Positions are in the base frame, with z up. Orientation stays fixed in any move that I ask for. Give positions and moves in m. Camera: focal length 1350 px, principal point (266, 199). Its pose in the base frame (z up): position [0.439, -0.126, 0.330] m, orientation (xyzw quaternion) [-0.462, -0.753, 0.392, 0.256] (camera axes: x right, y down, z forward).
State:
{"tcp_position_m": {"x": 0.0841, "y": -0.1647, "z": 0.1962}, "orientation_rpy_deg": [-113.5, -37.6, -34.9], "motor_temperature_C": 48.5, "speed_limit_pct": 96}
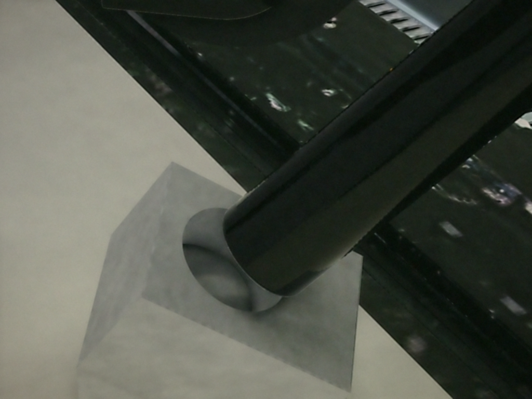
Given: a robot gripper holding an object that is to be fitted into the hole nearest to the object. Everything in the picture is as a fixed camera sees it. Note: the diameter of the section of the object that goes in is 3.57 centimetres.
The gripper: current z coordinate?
0.1962

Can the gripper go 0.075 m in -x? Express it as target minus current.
{"x": -0.0750, "y": 0.0000, "z": 0.0000}
